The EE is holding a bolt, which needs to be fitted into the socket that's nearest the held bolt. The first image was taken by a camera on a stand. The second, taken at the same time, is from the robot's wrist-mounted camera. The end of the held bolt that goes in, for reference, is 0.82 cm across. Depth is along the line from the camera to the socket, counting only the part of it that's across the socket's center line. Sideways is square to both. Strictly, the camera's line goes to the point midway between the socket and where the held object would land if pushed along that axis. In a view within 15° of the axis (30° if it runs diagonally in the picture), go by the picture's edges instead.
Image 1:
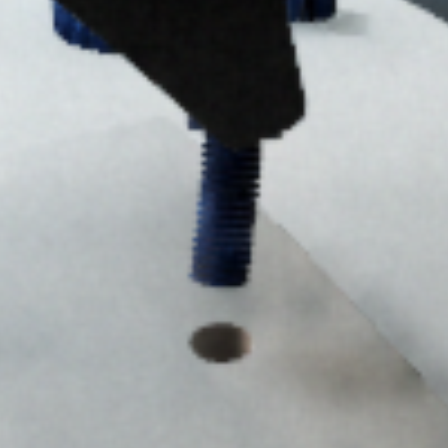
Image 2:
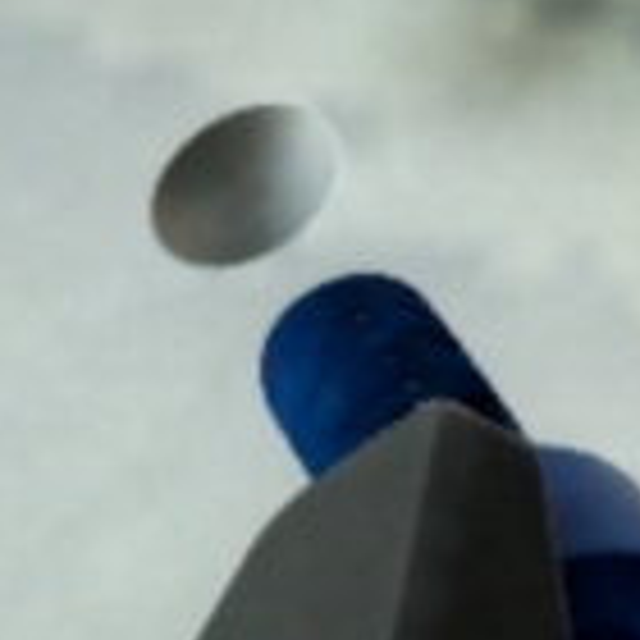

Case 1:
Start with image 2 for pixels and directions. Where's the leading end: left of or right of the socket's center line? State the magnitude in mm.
left, 0.3 mm
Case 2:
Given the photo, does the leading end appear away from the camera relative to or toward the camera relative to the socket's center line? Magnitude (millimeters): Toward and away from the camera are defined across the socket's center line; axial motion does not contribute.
away, 0.3 mm
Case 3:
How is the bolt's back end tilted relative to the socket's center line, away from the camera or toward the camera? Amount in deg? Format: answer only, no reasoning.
toward, 20 deg
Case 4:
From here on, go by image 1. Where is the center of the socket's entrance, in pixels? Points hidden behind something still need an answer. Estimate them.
[221, 341]
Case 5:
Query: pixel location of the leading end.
[218, 279]
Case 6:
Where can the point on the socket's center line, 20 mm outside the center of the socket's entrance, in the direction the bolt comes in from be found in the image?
[220, 222]
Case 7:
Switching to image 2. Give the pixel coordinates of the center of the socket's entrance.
[248, 188]
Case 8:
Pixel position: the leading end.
[347, 354]
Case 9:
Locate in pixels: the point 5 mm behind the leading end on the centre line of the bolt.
[381, 406]
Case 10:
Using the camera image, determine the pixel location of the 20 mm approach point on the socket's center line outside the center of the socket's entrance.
[442, 490]
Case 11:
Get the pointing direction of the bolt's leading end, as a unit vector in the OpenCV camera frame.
[-0.27, -0.44, 0.86]
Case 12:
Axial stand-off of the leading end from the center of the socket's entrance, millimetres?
11.0 mm
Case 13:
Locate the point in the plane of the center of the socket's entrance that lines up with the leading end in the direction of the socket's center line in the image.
[245, 196]
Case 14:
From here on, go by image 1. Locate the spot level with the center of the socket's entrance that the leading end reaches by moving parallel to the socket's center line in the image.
[219, 342]
